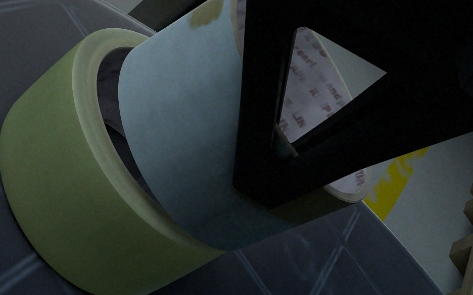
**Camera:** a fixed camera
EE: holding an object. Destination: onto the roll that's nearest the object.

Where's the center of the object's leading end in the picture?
(196, 141)
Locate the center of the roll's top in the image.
(174, 130)
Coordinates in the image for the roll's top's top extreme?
(102, 27)
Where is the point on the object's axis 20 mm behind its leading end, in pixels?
(239, 119)
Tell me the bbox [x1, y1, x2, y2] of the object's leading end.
[117, 42, 262, 251]
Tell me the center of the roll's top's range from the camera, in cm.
25.2 cm
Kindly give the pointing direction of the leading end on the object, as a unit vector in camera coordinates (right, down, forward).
[-0.75, 0.44, 0.50]
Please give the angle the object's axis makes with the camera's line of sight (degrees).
61
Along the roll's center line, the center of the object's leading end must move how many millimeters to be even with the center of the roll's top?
5.3 mm
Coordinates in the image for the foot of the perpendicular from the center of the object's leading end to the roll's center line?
(184, 123)
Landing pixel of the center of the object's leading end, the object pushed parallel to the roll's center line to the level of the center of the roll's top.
(186, 148)
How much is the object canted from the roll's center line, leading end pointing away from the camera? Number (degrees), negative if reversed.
-1
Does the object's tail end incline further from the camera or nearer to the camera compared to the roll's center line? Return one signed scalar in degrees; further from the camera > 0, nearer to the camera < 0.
1
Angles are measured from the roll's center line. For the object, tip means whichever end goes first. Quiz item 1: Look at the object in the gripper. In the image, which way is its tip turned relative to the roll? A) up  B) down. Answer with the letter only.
A
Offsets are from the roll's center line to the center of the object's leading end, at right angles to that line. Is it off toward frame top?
No
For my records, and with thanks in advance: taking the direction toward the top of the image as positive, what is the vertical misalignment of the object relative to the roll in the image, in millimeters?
-8.1 mm
